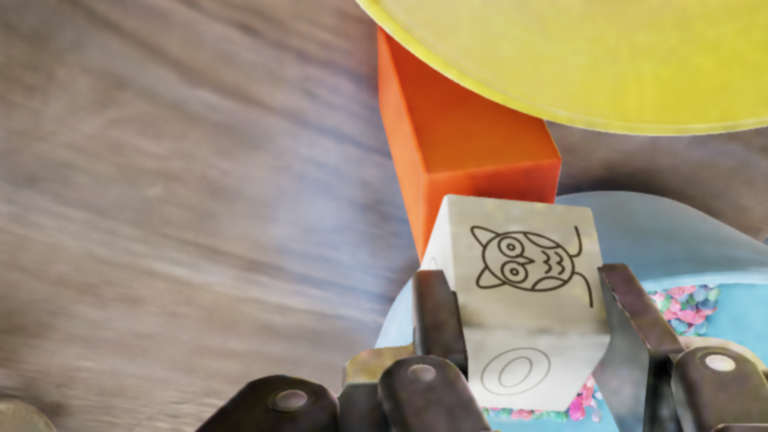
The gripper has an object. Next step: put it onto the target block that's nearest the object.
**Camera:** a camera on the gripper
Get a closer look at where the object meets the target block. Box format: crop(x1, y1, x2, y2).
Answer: crop(370, 92, 710, 432)
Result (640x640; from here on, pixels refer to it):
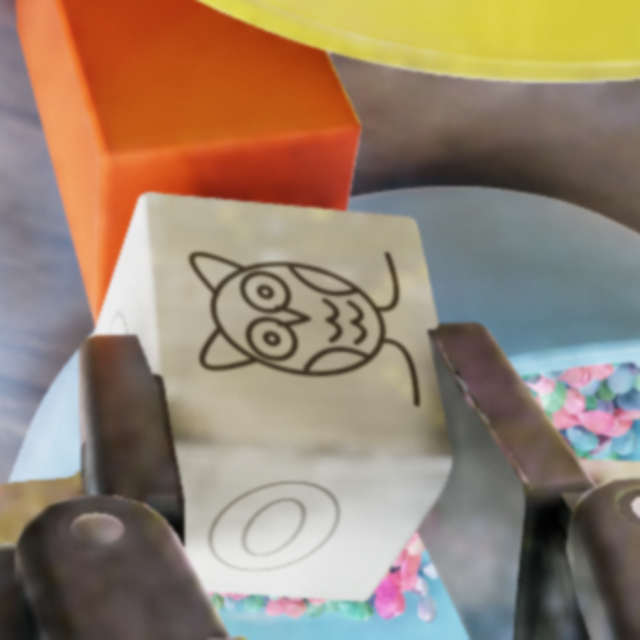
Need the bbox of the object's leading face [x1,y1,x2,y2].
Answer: [84, 187, 418, 373]
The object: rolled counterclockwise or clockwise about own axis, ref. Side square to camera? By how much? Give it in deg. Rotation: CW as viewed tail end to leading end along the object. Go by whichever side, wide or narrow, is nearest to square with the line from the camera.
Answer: Clockwise, 19°
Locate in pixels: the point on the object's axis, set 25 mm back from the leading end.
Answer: [268, 486]
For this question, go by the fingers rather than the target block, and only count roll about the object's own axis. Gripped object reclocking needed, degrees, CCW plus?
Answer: +9°
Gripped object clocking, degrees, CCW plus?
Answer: -9°
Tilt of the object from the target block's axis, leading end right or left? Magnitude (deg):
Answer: Right, 10°
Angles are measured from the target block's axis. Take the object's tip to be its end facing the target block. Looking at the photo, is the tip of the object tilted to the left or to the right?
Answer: To the right.
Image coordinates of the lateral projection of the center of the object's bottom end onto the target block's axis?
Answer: [241, 282]
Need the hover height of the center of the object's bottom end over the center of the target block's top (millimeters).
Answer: 7 mm
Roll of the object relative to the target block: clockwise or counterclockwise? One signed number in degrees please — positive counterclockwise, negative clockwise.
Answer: -9
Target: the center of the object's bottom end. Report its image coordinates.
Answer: [242, 287]
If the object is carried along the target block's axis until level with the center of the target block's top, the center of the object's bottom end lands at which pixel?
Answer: [226, 242]
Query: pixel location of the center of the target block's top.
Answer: [225, 237]
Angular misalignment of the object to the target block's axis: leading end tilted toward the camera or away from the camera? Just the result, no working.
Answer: Toward
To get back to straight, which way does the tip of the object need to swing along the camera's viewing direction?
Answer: Away from the camera
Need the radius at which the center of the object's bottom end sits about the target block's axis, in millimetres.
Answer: 1 mm
